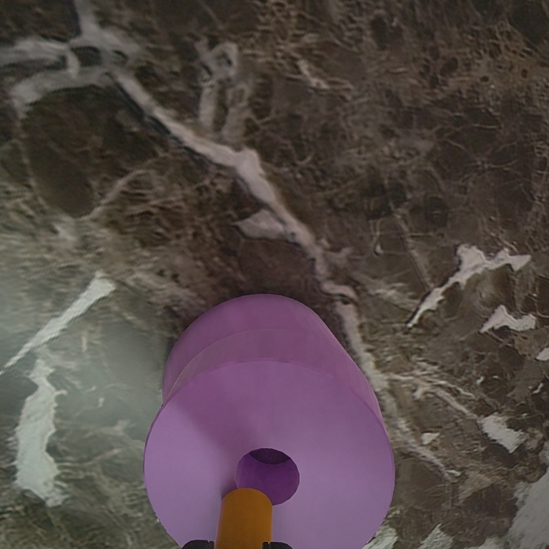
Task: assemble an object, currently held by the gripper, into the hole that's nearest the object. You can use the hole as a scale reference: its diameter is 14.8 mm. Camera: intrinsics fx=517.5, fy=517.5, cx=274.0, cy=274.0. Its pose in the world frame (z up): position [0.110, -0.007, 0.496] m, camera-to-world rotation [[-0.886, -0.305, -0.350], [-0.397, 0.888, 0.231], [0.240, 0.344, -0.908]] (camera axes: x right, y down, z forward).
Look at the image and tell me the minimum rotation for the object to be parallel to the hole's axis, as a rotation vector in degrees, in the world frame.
[4, 5, -1]

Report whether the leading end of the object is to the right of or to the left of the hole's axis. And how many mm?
Left, 3.6 mm

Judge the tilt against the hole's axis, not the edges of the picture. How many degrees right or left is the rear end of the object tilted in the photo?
3° right.

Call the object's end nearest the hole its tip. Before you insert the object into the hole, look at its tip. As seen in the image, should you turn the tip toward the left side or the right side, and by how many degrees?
The right side, 3 degrees

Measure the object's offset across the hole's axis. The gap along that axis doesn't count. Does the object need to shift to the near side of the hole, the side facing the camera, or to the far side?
near

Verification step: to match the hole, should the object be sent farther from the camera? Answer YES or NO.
NO

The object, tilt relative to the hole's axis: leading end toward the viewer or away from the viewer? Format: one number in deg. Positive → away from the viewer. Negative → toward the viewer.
-5

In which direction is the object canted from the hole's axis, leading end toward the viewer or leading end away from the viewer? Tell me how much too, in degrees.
Toward, 5°

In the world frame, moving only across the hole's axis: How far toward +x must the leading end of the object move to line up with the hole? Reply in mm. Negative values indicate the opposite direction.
-1.4

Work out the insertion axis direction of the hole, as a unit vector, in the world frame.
[-0.32, 0.00, -0.95]

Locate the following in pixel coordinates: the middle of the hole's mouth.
[266, 477]

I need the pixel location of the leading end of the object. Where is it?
[246, 505]

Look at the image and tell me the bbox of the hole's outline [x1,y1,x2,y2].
[234, 448, 299, 505]

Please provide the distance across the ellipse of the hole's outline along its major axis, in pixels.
65 px

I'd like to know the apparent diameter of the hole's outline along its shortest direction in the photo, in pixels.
57 px

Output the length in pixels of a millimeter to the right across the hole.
4.4

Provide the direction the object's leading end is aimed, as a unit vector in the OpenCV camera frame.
[0.01, -0.32, 0.95]

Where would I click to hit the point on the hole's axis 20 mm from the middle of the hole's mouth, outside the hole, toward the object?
[259, 541]

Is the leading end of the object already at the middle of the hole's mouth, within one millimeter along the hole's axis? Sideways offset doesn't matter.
Yes

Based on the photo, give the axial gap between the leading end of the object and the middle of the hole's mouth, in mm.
0.7 mm

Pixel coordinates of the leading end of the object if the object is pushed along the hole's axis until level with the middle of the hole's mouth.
[247, 503]

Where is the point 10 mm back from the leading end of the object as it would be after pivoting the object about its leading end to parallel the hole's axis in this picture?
[241, 536]
